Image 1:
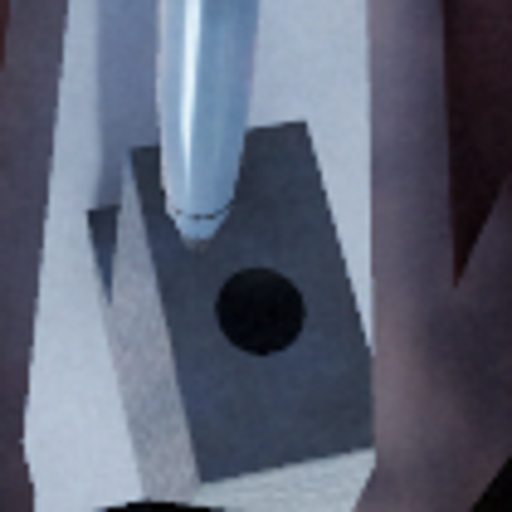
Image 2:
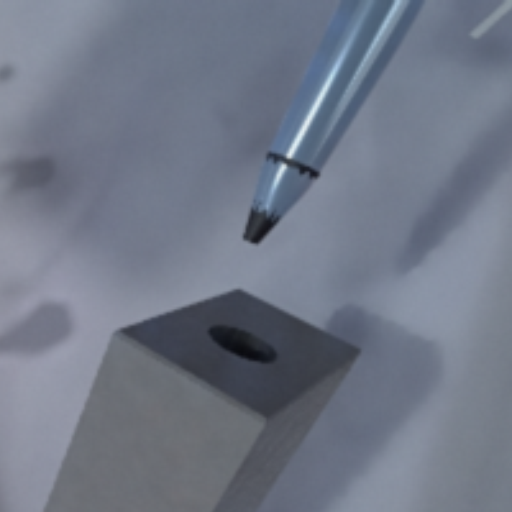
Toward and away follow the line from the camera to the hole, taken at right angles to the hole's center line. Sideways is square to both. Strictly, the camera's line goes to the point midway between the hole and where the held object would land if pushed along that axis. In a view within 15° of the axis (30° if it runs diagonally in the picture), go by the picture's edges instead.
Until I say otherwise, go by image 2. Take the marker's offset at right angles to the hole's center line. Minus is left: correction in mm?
5.2 mm
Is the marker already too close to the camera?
No
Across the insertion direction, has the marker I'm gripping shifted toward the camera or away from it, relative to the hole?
It has shifted away from the camera.
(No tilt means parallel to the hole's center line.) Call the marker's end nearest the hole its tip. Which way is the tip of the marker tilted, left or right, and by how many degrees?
Left, 3 degrees
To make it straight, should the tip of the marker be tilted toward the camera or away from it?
The tip should be tilted 11° away from the camera.
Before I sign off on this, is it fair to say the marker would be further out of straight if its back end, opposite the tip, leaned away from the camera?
Yes
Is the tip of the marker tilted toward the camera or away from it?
toward
